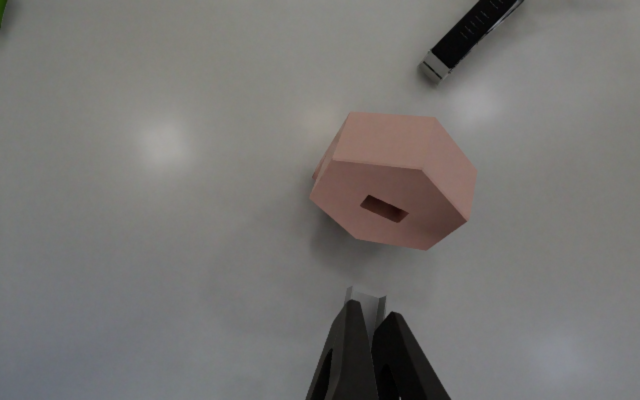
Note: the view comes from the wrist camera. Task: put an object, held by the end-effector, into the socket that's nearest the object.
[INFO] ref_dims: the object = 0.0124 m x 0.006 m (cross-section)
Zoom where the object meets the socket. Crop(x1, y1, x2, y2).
crop(280, 160, 460, 340)
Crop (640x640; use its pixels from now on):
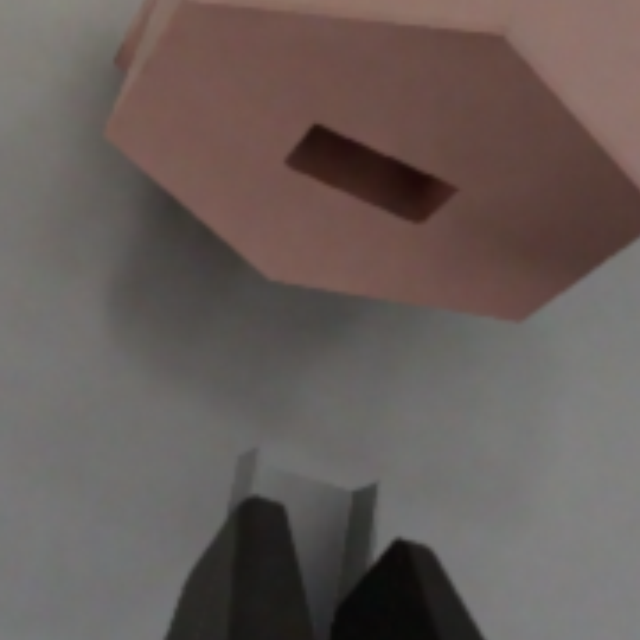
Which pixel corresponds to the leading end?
(308, 470)
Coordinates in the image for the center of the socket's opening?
(368, 176)
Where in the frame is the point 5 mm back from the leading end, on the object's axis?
(300, 524)
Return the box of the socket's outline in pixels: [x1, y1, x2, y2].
[281, 122, 460, 226]
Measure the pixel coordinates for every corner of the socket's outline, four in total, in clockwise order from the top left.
(314, 122), (460, 188), (420, 226), (281, 163)
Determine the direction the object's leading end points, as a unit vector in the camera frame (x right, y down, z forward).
[0.20, -0.89, 0.42]
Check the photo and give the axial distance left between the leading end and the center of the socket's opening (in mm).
29.3 mm
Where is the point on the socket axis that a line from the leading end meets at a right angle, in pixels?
(291, 443)
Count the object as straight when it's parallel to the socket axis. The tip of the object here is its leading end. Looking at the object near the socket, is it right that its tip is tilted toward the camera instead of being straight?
Yes
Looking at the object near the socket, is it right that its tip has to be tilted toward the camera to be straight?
No
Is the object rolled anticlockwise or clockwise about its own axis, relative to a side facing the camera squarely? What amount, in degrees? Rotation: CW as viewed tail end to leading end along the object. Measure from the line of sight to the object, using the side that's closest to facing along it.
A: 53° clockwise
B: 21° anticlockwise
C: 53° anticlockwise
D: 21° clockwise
D
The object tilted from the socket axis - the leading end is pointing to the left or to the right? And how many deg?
Left, 6°
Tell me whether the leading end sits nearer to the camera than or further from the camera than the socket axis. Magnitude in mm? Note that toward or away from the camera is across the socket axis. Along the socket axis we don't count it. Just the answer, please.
Further, 5.0 mm
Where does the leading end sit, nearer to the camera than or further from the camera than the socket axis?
Further
